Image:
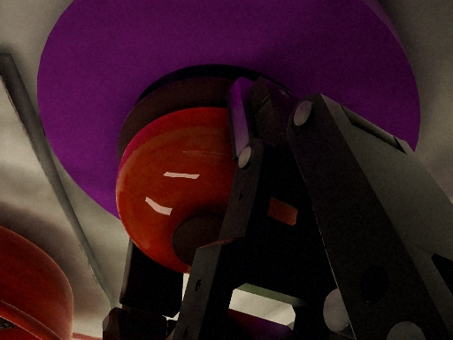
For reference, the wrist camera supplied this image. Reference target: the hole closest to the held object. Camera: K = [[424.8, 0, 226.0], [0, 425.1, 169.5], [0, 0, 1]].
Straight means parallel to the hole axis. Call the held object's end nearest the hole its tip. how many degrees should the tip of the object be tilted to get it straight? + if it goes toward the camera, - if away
+8°

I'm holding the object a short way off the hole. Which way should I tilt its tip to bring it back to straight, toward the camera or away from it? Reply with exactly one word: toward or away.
toward

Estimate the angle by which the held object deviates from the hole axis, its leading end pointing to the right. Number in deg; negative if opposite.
-4

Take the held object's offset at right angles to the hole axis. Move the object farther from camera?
No

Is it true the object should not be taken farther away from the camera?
Yes
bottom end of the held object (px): (211, 161)
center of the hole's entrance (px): (221, 148)
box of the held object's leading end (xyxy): [118, 75, 304, 226]
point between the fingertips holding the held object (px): (204, 159)
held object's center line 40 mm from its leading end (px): (205, 236)
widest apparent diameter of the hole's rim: 191 px
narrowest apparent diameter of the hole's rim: 143 px
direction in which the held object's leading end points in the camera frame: [0.02, -0.60, 0.80]
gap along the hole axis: 4.1 mm
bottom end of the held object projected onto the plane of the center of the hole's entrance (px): (212, 154)
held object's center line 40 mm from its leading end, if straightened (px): (194, 246)
